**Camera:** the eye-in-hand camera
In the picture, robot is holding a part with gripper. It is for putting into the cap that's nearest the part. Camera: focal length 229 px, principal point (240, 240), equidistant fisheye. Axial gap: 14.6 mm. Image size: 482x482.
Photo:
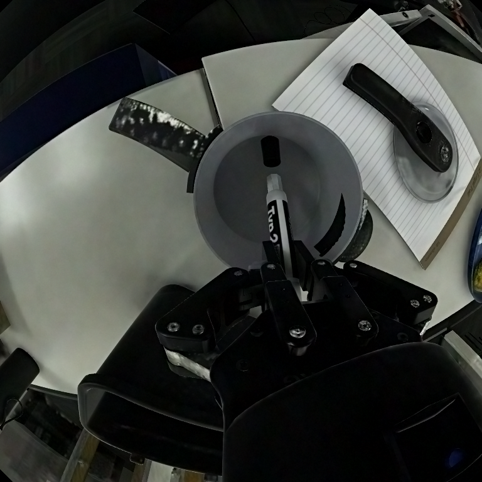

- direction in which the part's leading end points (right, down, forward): [-0.03, -0.88, 0.46]

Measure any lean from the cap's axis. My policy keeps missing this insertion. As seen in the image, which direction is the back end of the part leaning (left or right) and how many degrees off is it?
Right, 2.3 degrees

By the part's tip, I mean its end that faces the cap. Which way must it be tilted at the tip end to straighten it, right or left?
right

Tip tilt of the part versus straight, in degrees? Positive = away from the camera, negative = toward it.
+12.6°

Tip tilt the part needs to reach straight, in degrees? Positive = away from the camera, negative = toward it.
-12.6°
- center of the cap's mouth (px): (272, 162)
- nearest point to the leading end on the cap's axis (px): (273, 176)

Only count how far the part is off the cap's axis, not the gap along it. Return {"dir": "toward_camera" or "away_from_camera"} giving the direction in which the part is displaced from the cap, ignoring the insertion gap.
{"dir": "away_from_camera"}

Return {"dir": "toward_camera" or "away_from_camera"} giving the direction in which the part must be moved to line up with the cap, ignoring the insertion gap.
{"dir": "toward_camera"}
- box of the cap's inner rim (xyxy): [264, 158, 279, 166]
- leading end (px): (273, 178)
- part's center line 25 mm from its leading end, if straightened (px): (275, 204)

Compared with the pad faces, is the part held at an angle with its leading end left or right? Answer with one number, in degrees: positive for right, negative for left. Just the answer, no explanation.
+0.4
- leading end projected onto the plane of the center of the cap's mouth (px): (272, 165)
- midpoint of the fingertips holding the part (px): (281, 253)
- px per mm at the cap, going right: 1.1
